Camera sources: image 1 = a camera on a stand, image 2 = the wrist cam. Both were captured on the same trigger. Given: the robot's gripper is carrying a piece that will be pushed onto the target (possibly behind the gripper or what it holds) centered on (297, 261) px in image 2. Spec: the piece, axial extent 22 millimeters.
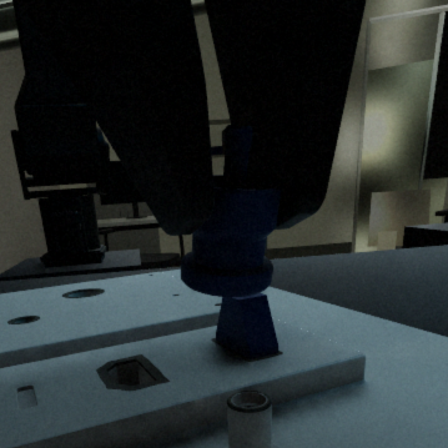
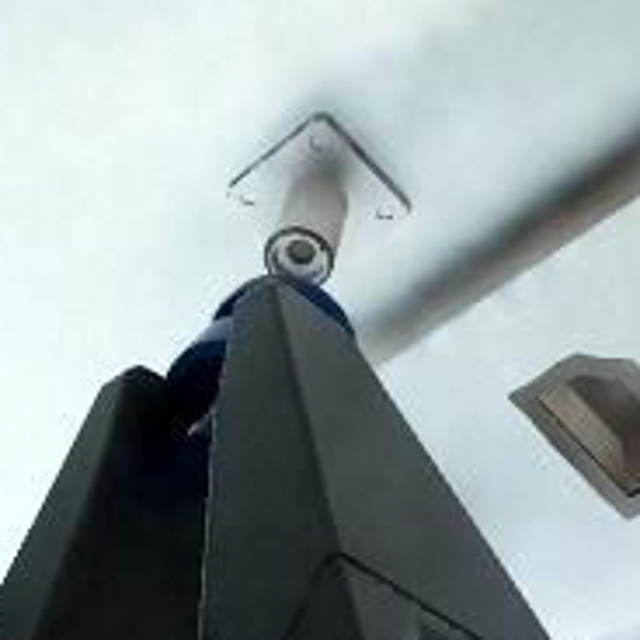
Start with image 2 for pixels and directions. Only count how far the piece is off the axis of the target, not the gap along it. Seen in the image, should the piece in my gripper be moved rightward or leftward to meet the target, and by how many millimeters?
Leftward, 1.4 mm
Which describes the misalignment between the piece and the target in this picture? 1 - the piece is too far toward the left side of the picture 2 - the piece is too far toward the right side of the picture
2
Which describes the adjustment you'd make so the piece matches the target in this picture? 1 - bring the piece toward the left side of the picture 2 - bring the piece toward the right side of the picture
1
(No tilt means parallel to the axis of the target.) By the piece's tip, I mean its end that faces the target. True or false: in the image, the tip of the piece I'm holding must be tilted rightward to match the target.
False
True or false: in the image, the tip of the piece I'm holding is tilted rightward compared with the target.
True
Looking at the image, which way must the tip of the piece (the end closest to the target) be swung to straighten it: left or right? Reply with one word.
left
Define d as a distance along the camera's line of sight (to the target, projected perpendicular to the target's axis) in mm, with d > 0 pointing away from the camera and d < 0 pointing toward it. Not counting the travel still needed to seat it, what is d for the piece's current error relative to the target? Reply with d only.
-4.7
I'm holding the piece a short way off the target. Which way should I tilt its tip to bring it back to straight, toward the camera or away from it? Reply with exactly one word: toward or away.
toward
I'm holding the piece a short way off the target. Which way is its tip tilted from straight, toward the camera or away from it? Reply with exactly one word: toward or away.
away
